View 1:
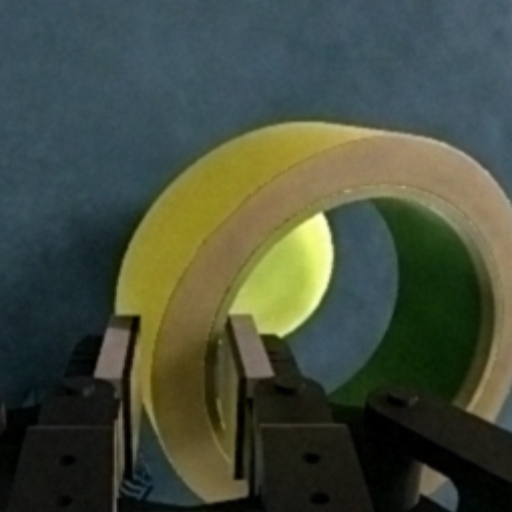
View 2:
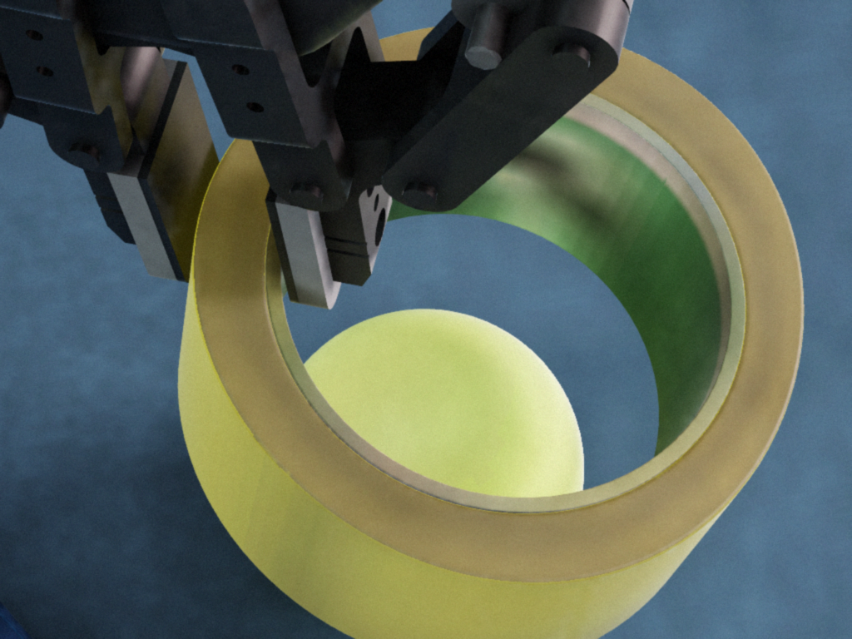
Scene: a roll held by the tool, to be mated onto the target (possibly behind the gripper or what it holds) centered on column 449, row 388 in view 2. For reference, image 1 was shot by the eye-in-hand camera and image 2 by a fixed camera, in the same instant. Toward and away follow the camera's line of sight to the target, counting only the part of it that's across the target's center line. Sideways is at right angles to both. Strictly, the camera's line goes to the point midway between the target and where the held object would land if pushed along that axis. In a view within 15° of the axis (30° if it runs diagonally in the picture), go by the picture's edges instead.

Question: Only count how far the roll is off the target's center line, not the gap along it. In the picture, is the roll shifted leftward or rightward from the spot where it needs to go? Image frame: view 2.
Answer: It's shifted rightward.
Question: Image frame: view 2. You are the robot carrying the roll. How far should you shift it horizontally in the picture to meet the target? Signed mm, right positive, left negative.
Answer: -2.3 mm
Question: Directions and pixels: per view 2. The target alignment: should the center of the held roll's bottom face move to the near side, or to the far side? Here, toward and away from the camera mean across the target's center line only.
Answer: far side
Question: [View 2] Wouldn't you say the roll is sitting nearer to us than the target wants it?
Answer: Yes
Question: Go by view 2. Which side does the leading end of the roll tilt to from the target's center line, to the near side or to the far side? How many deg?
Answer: far side, 7.7°
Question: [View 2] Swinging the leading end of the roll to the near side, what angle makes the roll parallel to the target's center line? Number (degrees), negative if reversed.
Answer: 7.7
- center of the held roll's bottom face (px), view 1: (289, 295)
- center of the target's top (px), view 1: (271, 265)
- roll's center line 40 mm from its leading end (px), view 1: (351, 341)
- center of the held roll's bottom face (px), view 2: (460, 394)
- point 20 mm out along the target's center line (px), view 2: (467, 333)
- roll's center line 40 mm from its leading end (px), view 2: (499, 303)
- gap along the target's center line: 11.2 mm
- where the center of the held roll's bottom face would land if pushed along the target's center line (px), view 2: (451, 423)
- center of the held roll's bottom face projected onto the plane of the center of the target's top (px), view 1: (277, 289)
